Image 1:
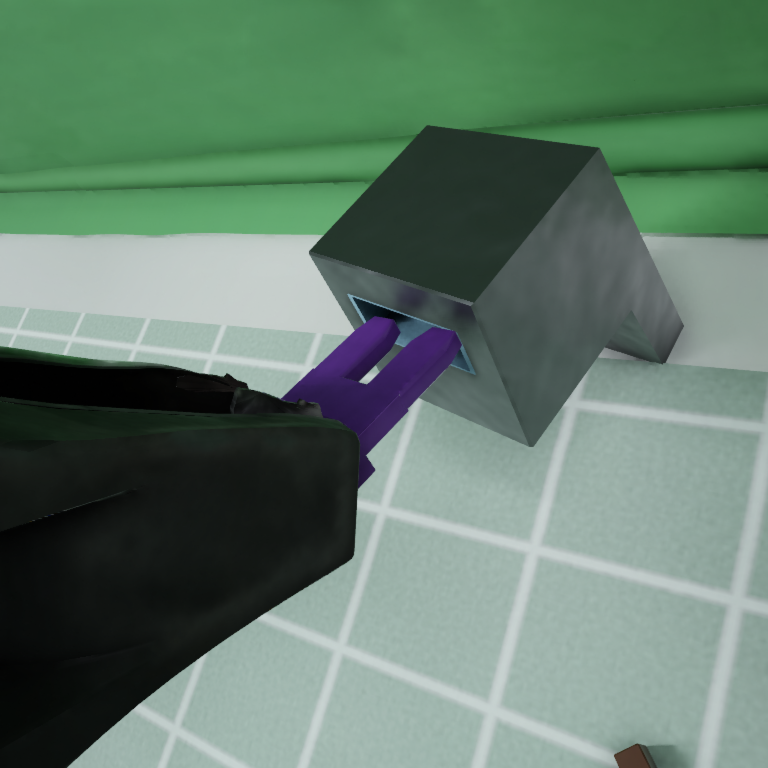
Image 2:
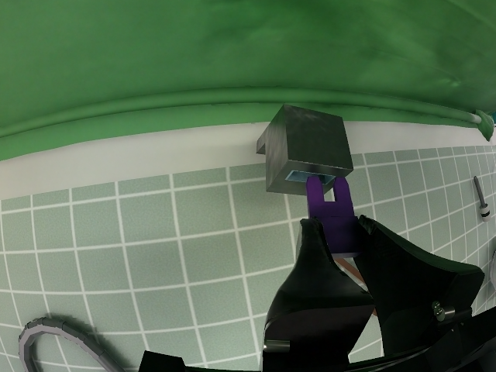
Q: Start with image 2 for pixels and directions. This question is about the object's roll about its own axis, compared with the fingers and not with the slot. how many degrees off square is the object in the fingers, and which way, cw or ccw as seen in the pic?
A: 2° ccw

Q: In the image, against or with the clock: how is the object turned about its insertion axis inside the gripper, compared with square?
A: against the clock

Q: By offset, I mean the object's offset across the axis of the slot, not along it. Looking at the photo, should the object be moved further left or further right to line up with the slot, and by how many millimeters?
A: Further left, 9.4 mm

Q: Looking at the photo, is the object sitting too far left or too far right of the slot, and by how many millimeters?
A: Too far right, 9.4 mm

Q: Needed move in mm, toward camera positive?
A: -2.3 mm

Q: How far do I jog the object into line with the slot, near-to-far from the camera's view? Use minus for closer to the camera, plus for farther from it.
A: +2.3 mm

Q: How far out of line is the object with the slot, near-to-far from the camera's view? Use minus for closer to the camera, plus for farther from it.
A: -2.3 mm

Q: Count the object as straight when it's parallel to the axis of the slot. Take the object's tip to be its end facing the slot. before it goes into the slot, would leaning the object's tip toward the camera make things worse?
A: no

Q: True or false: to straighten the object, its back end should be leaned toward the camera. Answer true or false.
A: false

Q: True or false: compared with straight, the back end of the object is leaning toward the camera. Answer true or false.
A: true

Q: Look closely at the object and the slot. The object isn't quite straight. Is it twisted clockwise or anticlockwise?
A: anticlockwise

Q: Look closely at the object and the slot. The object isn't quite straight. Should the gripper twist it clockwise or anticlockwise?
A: clockwise
